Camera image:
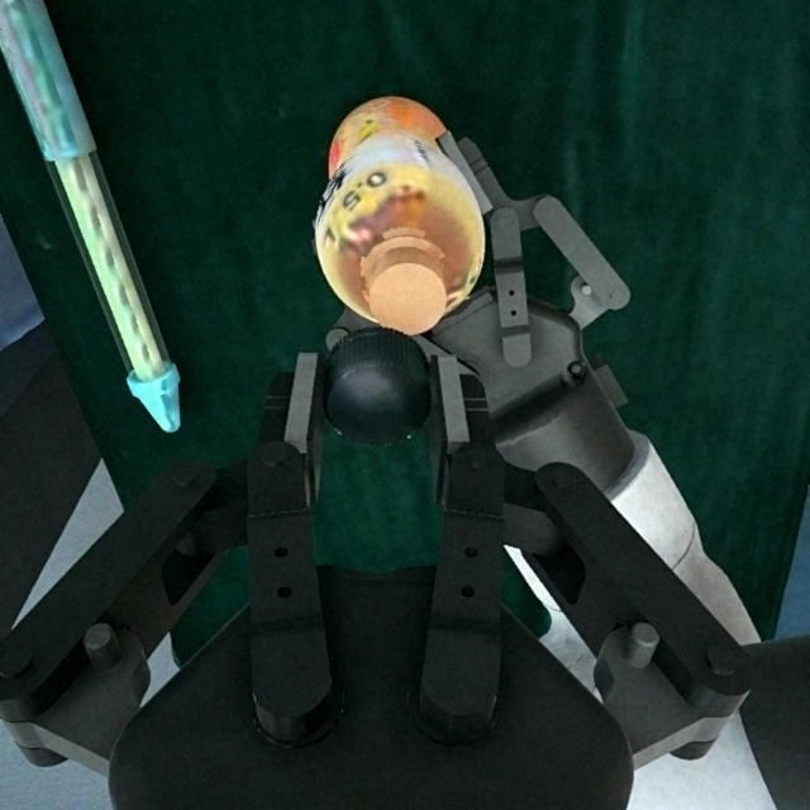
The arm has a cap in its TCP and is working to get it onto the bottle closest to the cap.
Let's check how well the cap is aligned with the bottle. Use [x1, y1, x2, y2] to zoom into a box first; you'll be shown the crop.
[220, 190, 500, 470]
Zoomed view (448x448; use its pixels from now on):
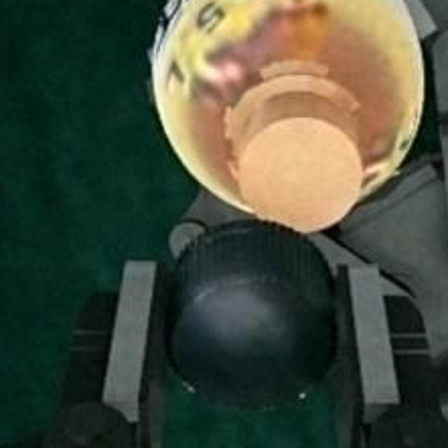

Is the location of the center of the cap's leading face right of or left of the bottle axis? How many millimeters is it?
Left, 11 mm

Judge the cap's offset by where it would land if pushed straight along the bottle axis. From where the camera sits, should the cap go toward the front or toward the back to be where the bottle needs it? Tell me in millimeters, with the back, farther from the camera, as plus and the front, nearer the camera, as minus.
-7 mm

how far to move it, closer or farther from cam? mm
closer, 7 mm

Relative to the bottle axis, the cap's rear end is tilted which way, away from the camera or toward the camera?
Away

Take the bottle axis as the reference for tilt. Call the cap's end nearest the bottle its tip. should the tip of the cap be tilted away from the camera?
yes
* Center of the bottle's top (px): (300, 176)
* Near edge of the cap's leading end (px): (245, 218)
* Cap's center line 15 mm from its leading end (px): (251, 340)
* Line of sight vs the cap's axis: 32.8°
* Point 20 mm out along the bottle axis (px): (305, 220)
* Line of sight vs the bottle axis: 23.8°
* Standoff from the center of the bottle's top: 33 mm
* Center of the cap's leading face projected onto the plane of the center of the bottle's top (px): (249, 211)
